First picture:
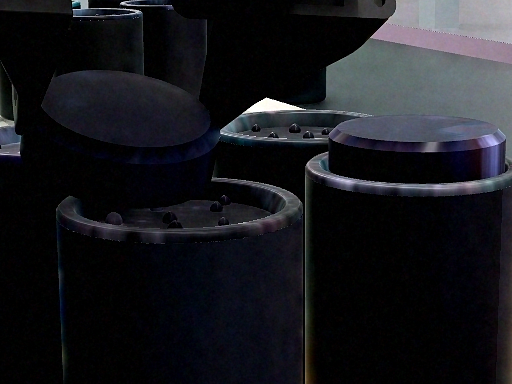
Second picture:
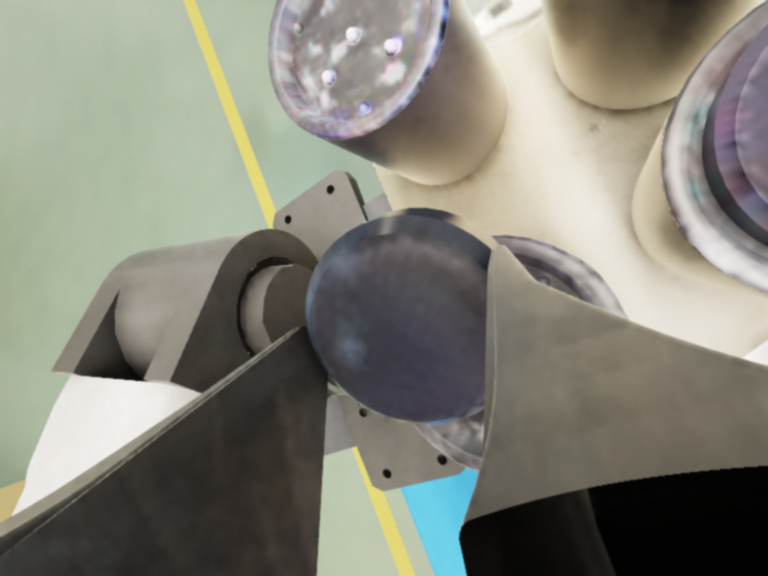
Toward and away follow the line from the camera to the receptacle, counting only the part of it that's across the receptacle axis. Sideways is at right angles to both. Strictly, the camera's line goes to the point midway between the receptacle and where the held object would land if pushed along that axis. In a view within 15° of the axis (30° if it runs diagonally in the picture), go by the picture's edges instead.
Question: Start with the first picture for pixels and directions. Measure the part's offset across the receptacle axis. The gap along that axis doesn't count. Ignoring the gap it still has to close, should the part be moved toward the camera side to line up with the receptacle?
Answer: Yes
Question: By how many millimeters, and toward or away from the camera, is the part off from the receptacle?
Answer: 16.1 mm away from the camera.
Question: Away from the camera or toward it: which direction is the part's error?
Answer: Away from the camera.
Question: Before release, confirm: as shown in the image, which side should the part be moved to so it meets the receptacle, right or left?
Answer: Right
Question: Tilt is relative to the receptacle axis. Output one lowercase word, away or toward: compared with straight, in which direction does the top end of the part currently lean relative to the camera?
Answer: toward
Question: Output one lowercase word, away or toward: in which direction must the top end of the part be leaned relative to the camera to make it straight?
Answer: away
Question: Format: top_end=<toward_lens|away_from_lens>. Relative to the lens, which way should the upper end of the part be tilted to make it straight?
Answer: top_end=away_from_lens
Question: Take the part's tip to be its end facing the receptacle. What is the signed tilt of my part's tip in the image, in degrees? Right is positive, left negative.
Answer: -10°
